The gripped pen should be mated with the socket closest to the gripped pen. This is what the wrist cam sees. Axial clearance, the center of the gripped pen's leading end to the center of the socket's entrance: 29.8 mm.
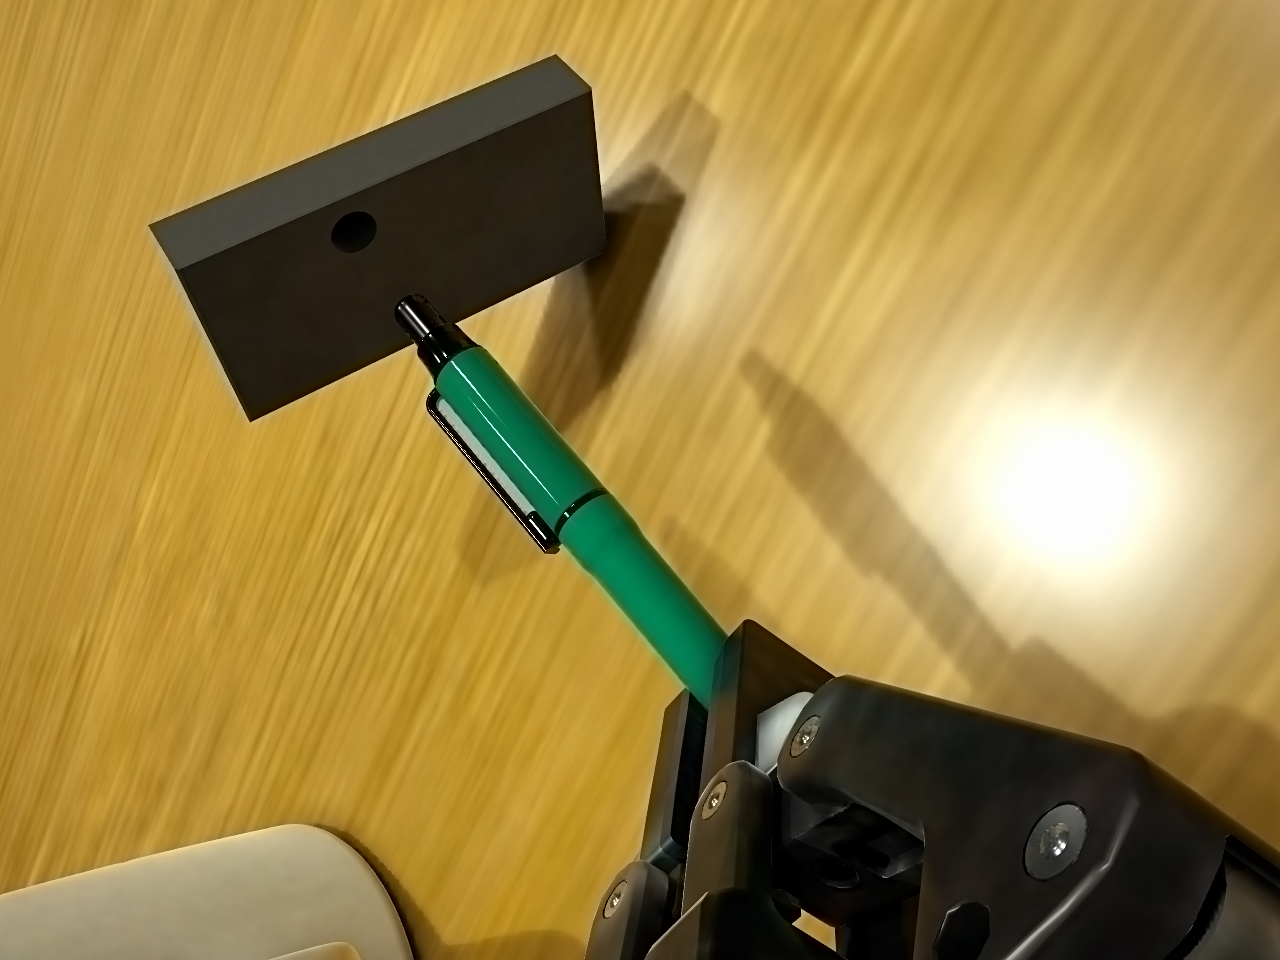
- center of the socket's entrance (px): (354, 232)
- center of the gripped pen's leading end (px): (406, 303)
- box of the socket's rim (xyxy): [331, 211, 376, 253]
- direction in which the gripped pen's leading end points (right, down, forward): [-0.62, -0.70, 0.36]
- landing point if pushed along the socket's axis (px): (338, 214)
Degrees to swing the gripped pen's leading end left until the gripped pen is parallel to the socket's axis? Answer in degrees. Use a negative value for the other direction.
-3
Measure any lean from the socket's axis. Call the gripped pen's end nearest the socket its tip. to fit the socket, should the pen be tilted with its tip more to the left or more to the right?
right
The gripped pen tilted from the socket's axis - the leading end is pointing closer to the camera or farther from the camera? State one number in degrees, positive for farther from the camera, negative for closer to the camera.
-10
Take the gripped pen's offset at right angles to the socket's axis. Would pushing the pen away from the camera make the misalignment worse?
No
